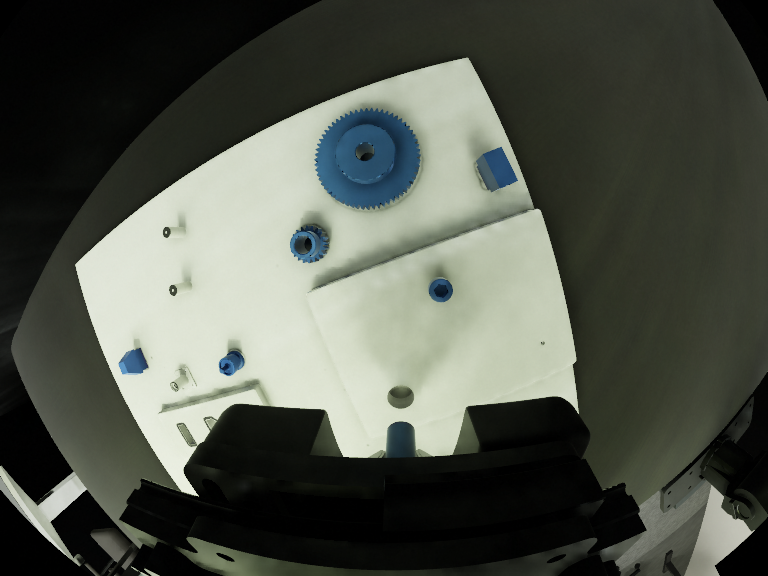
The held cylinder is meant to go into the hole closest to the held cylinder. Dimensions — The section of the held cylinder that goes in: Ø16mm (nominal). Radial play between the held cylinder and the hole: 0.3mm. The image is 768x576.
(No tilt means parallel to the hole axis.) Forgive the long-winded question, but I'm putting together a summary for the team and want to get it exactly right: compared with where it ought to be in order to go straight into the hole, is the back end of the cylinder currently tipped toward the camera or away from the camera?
Away
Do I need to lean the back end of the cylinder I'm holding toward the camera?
Yes.
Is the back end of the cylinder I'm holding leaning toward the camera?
No.
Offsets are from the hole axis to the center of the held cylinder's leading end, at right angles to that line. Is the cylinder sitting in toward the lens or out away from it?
out
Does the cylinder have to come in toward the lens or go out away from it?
in
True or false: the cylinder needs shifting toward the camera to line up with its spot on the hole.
True
